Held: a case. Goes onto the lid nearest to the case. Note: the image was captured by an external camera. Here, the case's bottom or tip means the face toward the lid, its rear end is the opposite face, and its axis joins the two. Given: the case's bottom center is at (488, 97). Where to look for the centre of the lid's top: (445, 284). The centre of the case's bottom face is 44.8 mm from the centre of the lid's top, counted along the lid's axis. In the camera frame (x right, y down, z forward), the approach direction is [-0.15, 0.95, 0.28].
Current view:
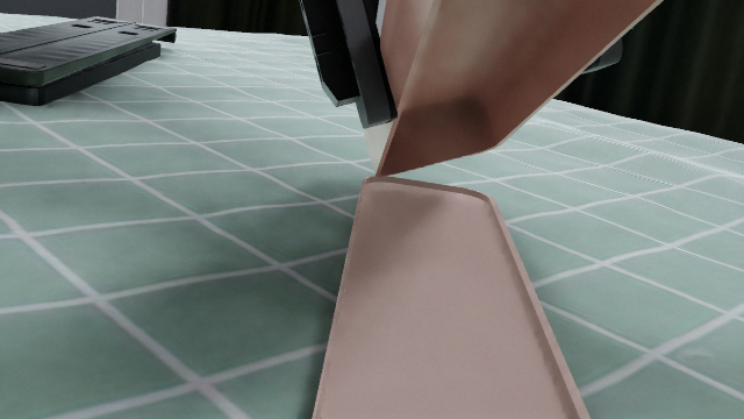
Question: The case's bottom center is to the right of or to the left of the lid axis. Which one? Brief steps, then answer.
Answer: Bottom at (488, 97), lid at (445, 284)
Gap along the axis ≈ 44.8 mm
Pushed straight on, it lands at (453, 281)
Its miss has a component of 7.2 px to the right
Scale that way ≈ 4.2 px/mm
Offset = 7.2 / 4.2 = 1.7 mm
Final answer: right
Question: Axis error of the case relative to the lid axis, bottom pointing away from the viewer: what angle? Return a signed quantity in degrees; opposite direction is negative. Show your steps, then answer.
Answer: If it were straight, the case would be seen about 83° from end-on
It's seen about 101° from end-on
Its rear end leans 101 - 83 = 18° away from the viewer, so its bottom points toward the viewer
Final answer: -18
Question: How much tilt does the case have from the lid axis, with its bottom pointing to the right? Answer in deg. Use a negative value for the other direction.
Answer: 26
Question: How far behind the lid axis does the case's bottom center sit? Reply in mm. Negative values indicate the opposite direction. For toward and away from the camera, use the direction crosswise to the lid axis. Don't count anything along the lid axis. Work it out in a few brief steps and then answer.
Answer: Bottom at (488, 97), lid at (445, 284)
Gap along the axis ≈ 44.8 mm
Pushed straight on, it lands at (453, 281)
Its miss has a component of 4.3 px away from the viewer
Scale that way ≈ 1.48 px/mm
Offset = 4.3 / 1.48 = 2.9 mm
Final answer: 2.9
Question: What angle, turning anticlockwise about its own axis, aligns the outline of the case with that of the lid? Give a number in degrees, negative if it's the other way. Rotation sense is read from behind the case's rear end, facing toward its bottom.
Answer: -6
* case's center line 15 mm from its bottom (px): (471, 34)
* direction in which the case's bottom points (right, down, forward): [0.25, 0.96, -0.09]
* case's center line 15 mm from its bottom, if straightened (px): (501, 30)
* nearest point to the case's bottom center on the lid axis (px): (480, 97)
